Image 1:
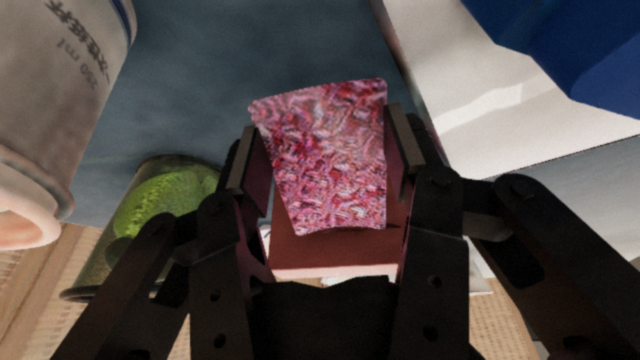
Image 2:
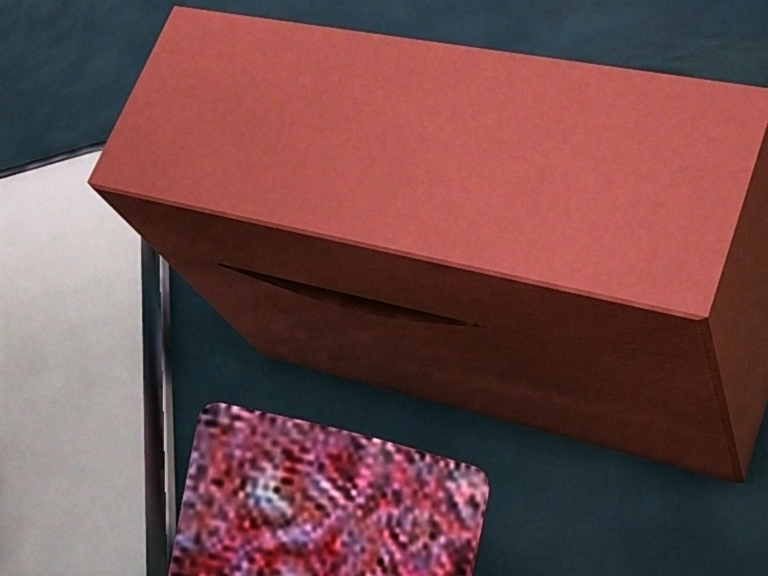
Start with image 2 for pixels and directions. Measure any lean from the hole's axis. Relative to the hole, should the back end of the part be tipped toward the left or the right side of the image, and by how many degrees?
Toward the left side, 11 degrees
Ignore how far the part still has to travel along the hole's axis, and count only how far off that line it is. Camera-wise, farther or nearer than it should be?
Nearer
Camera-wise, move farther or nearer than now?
Farther
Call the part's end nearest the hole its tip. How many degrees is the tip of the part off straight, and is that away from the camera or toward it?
18°, toward the camera
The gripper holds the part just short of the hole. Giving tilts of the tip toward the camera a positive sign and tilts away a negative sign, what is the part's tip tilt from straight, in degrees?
+18°
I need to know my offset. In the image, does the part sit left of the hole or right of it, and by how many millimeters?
Right of it, 7.8 mm
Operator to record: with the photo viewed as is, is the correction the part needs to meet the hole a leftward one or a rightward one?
Leftward
